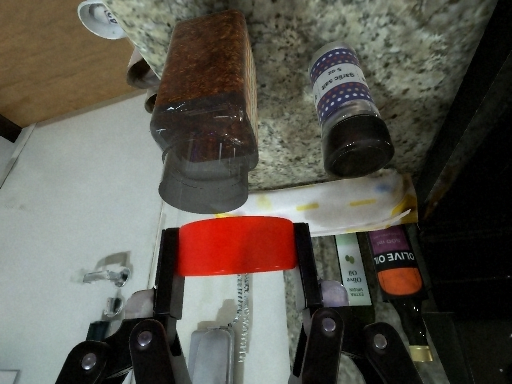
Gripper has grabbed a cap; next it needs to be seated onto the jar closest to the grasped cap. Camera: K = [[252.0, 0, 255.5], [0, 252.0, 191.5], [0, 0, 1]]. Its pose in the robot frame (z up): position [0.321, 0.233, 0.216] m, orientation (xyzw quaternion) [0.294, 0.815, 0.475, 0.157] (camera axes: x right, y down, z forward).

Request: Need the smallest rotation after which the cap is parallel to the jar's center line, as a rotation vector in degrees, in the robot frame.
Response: [12, -7, 0]
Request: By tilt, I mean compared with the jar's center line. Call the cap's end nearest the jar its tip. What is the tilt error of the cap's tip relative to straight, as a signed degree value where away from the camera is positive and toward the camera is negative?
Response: -13°
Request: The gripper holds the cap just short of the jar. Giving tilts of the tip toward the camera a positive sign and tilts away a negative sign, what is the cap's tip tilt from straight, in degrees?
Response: +13°
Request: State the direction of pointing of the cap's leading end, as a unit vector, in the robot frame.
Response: [-0.12, -0.20, -0.97]
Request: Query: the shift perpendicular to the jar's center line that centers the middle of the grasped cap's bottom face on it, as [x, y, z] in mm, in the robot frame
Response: [20.3, -5.9, 0.0]
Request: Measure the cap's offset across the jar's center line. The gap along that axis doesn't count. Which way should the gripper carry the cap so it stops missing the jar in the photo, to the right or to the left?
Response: It should carry it to the left.
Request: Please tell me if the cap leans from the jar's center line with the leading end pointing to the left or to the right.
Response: left
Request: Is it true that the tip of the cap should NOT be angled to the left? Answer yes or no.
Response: yes
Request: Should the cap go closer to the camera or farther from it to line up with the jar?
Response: Farther
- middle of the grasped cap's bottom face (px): [237, 226]
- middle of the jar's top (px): [204, 195]
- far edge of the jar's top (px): [205, 214]
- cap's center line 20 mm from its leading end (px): [238, 268]
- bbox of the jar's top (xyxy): [158, 170, 248, 214]
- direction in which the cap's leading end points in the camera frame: [-0.05, -0.96, 0.28]
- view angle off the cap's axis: 81°
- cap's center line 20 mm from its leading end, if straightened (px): [236, 266]
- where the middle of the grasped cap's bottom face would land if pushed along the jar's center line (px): [237, 188]
